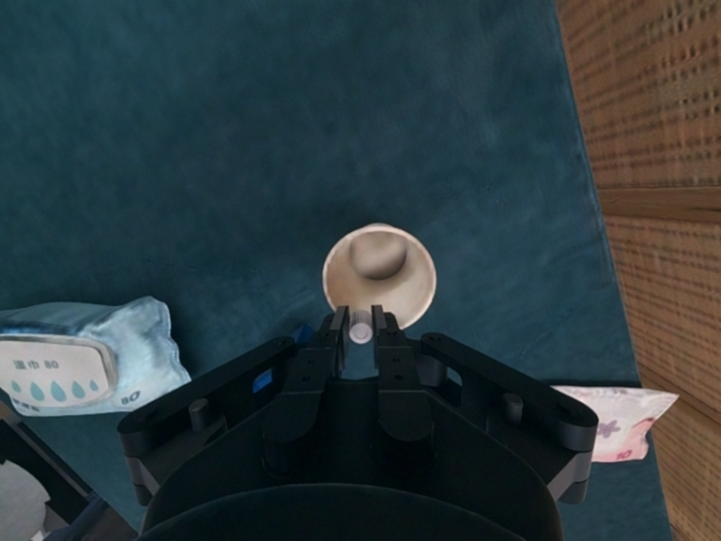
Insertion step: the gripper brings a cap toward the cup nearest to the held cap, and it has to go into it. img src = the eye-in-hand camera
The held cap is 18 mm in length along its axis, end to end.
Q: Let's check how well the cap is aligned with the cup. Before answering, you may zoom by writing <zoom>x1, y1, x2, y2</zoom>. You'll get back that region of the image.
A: <zoom>220, 220, 470, 470</zoom>
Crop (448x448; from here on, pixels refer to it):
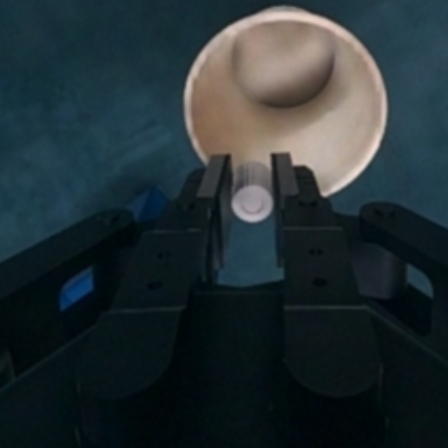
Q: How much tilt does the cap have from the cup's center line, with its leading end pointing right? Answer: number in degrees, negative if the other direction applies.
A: -2
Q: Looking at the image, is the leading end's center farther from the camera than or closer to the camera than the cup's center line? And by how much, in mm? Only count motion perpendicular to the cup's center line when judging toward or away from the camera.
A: Farther, 24.2 mm
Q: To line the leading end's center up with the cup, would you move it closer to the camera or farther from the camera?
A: Closer
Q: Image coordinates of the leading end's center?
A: [252, 178]
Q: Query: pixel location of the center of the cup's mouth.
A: [283, 114]
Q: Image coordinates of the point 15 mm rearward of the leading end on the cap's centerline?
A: [252, 199]
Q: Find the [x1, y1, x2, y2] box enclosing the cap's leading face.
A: [232, 160, 273, 196]
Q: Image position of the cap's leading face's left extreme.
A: [232, 178]
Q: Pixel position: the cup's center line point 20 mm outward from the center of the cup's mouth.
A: [285, 135]
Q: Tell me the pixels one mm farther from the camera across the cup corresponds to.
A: 2.6
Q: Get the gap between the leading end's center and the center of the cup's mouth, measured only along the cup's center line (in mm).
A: 3.0 mm
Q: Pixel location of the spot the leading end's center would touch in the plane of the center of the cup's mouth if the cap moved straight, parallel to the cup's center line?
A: [253, 174]
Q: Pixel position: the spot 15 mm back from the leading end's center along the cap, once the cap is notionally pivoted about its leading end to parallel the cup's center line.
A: [251, 199]
